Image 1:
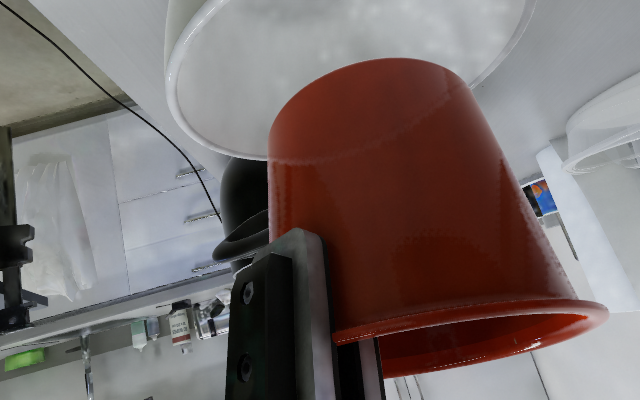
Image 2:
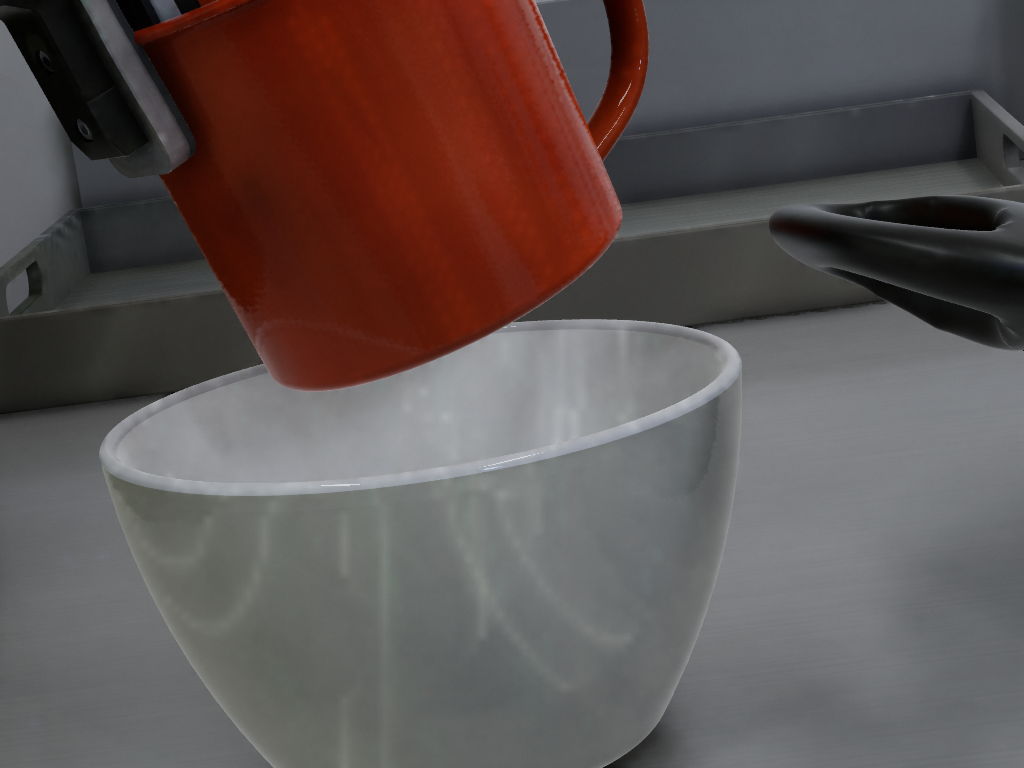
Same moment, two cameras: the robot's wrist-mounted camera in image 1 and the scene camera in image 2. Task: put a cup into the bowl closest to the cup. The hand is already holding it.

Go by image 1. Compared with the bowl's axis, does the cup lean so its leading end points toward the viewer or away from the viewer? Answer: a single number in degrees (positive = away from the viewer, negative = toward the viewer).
18

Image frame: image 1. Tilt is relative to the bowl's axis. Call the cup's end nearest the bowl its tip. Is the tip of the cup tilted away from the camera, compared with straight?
Yes

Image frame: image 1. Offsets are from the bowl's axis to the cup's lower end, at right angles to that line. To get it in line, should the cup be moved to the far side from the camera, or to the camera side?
To the camera side, 9.2 mm.

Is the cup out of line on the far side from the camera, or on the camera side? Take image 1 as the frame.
On the far side from the camera, 9.2 mm.

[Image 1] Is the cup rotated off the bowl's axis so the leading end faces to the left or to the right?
Right

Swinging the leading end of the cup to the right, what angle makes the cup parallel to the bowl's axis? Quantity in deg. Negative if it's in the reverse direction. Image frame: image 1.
-3
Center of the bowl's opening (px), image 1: [352, 86]
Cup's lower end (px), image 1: [369, 138]
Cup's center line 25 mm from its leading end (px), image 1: [382, 193]
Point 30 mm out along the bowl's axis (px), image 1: [375, 159]
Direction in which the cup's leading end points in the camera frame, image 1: [-0.12, -0.85, 0.52]
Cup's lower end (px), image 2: [450, 299]
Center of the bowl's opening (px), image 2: [419, 394]
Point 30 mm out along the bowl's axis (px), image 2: [398, 250]
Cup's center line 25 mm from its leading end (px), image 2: [397, 190]
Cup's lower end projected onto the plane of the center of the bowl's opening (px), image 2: [463, 386]
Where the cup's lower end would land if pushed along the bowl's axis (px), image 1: [356, 97]
